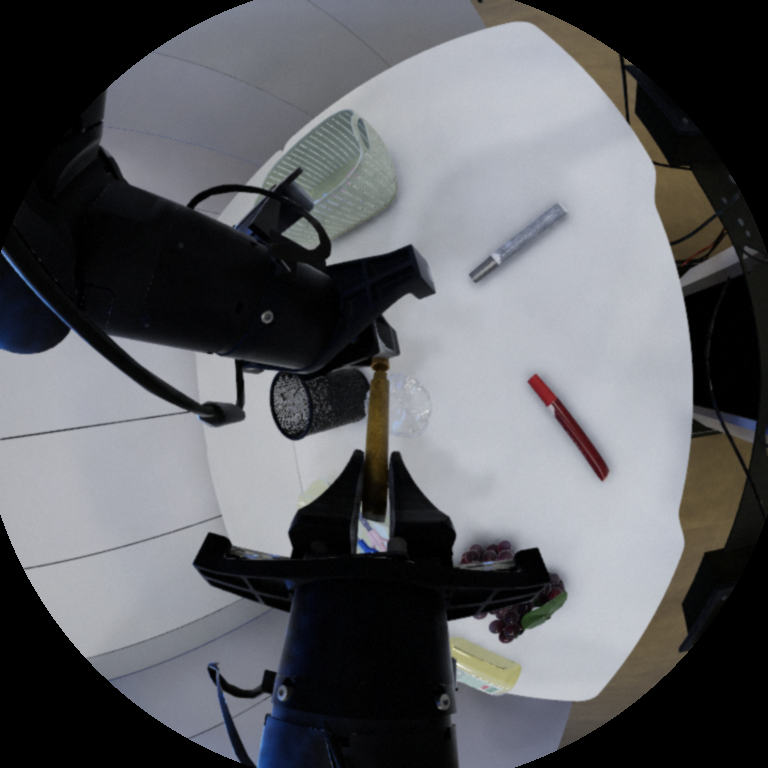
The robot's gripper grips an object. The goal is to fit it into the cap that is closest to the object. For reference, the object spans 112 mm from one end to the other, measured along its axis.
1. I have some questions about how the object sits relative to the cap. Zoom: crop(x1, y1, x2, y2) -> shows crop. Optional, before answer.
crop(340, 340, 440, 440)
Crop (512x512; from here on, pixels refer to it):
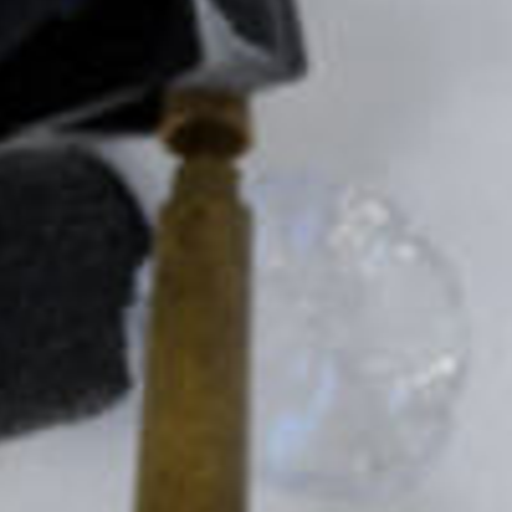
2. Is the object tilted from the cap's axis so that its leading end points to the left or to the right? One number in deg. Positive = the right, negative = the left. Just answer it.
0.3
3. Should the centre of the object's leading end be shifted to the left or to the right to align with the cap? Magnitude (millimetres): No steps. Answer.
0 mm
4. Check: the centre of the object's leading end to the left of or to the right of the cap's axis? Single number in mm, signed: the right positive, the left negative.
0
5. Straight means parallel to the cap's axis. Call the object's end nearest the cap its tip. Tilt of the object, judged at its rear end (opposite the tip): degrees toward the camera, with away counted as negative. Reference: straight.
9.6°
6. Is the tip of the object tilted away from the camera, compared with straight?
Yes
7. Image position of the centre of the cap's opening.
[206, 140]
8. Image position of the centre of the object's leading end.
[208, 153]
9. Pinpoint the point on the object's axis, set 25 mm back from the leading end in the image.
[202, 288]
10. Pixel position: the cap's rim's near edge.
[207, 117]
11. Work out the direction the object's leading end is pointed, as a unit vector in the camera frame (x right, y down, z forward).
[0.03, -0.77, 0.64]
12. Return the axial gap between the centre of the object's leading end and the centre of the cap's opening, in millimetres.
3
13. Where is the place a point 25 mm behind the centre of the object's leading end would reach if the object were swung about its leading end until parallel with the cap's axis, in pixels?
[202, 304]
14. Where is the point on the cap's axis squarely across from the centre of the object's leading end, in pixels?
[205, 154]
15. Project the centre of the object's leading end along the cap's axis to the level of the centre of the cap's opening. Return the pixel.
[209, 138]
